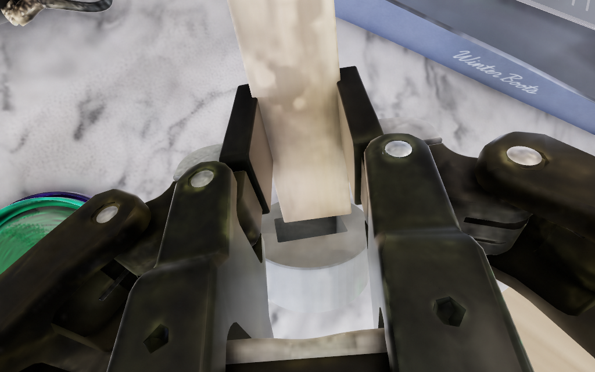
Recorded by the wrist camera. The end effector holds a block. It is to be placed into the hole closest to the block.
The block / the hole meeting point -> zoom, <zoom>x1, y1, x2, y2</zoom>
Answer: <zoom>170, 0, 480, 310</zoom>
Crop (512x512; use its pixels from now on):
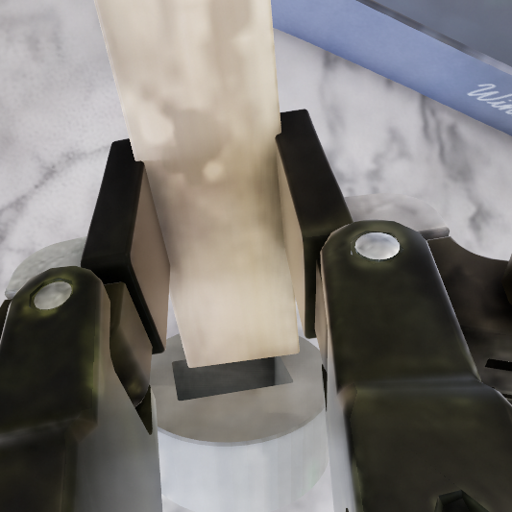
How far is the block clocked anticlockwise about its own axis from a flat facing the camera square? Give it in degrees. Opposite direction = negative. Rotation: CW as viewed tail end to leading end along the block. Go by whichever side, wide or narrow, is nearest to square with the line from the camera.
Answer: -2
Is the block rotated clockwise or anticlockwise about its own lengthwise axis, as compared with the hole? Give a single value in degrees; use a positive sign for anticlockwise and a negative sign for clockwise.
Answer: -10
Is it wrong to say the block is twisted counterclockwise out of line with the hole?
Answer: Yes
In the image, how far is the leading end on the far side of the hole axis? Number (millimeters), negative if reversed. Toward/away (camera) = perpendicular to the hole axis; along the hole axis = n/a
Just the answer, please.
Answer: 1.8
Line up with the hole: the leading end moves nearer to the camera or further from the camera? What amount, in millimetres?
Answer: 1.8 mm nearer
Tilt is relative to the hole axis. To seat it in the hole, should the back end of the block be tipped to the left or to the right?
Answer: right
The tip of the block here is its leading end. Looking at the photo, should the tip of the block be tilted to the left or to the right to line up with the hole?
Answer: To the left.
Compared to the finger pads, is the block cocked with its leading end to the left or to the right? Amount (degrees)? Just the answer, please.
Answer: 0°
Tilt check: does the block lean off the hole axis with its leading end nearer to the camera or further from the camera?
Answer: Further
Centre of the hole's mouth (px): (229, 371)
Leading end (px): (241, 341)
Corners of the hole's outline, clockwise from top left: (171, 361), (274, 346), (294, 382), (177, 401)
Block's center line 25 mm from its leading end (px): (225, 248)
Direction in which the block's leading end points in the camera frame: [0.17, 0.82, 0.55]
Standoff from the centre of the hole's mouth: 7.0 mm
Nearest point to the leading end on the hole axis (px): (228, 346)
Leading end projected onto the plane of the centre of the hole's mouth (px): (242, 366)
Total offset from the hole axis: 3.7 mm
